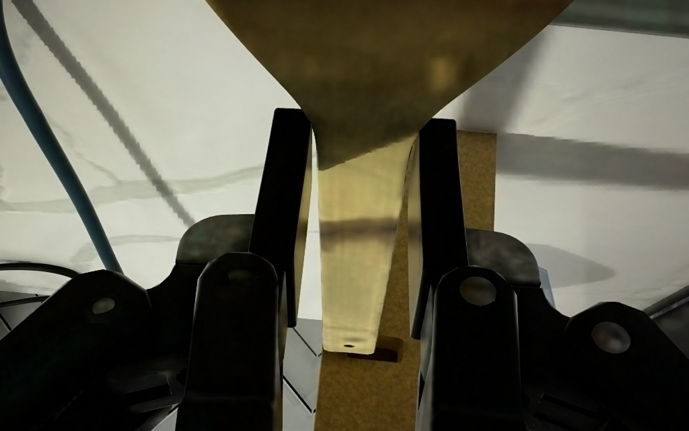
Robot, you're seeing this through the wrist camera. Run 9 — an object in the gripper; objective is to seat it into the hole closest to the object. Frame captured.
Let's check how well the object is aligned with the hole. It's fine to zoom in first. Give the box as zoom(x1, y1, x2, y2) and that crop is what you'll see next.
zoom(230, 210, 430, 410)
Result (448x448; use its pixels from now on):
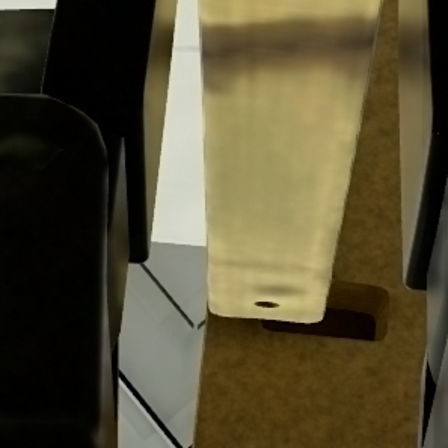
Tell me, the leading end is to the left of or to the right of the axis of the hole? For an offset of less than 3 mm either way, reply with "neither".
Left
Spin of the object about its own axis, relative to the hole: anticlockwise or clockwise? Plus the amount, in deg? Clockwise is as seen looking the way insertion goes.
0.9° anticlockwise
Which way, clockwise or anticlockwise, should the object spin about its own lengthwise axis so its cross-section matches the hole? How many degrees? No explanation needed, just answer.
0.9° clockwise
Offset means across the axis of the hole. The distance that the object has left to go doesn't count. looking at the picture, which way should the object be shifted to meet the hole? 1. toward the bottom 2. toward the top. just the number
1
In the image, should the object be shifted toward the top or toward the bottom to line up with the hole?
Toward the bottom
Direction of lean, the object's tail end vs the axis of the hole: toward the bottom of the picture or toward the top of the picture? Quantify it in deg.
4.4° up
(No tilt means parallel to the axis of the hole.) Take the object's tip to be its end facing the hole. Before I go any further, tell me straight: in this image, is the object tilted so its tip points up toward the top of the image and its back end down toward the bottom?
No
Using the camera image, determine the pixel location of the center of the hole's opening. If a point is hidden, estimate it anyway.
[325, 307]
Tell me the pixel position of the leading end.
[266, 300]
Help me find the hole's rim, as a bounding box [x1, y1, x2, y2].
[261, 276, 389, 341]
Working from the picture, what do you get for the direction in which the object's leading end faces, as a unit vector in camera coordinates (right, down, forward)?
[-0.01, 0.40, 0.92]
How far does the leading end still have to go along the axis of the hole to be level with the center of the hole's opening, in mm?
Unclear when looking along the axis: probably 0 to 8 mm. A side view would settle it.
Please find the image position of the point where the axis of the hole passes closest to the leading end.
[326, 305]
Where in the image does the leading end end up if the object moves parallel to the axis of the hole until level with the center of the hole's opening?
[266, 302]
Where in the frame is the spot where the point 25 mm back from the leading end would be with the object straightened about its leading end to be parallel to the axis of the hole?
[268, 279]
